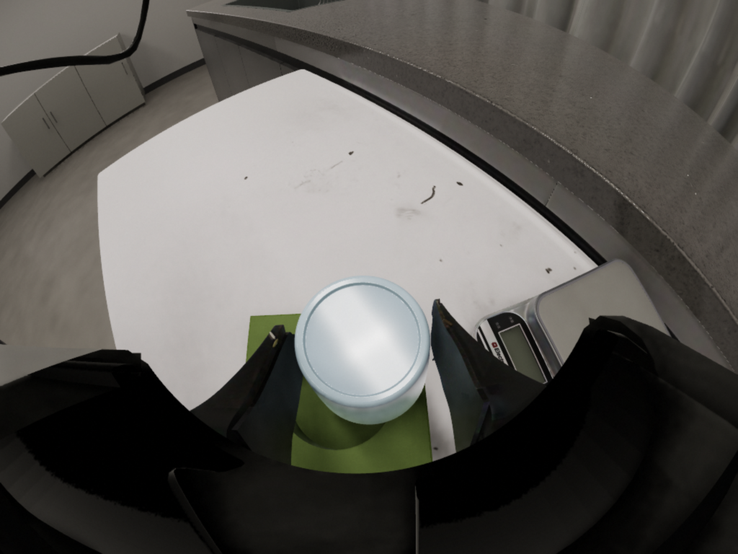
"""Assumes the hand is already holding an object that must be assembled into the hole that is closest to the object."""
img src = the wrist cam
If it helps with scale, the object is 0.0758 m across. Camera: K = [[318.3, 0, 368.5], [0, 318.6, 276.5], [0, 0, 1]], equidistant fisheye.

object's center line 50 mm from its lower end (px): (365, 351)
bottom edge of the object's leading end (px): (369, 424)
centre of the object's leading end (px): (368, 365)
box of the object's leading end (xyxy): [311, 309, 426, 424]
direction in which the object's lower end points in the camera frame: [0.04, 0.41, 0.91]
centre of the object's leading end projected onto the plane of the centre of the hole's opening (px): (369, 370)
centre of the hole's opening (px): (334, 389)

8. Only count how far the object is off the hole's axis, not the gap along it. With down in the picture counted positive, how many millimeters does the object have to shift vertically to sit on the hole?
13.7 mm

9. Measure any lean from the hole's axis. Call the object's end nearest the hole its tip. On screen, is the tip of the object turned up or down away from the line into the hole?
up

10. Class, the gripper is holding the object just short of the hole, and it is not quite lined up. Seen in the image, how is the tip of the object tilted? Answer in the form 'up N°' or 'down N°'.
up 7°

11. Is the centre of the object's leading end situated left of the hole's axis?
no

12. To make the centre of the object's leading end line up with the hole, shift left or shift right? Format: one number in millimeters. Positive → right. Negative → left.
-23.6
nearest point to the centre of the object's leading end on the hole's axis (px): (331, 386)
